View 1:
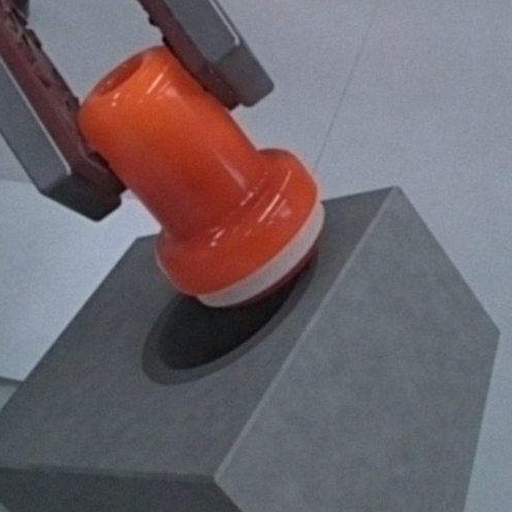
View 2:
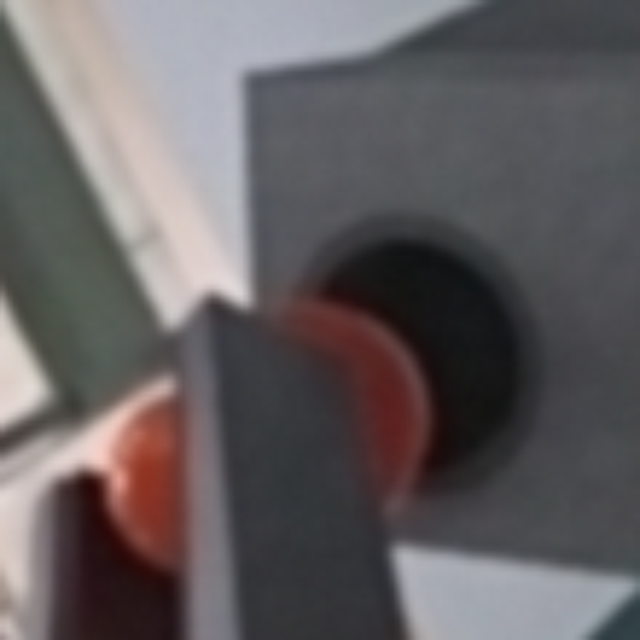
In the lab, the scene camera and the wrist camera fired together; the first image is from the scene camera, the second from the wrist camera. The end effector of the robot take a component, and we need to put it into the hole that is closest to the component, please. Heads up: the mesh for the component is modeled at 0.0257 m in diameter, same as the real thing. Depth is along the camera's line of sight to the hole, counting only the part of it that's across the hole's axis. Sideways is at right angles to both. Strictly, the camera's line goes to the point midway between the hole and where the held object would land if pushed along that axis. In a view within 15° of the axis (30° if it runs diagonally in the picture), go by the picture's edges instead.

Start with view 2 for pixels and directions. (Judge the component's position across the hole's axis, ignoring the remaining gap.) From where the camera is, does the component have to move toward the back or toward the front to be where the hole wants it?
front

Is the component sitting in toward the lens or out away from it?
out

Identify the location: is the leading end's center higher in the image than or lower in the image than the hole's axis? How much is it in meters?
0.0016 m lower

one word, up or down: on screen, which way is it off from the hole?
down

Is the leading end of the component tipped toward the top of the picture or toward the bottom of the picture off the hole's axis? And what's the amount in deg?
0°
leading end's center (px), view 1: (266, 259)
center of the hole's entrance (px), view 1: (227, 303)
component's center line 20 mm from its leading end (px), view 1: (186, 160)
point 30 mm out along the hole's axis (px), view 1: (105, 156)
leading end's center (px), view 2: (343, 405)
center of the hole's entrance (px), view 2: (410, 355)
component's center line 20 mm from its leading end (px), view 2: (252, 450)
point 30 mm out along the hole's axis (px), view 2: (275, 423)
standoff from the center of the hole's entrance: 0.0030 m
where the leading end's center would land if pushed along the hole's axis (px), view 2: (356, 398)
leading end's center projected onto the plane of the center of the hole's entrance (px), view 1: (277, 273)

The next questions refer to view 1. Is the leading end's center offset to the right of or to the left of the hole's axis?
right
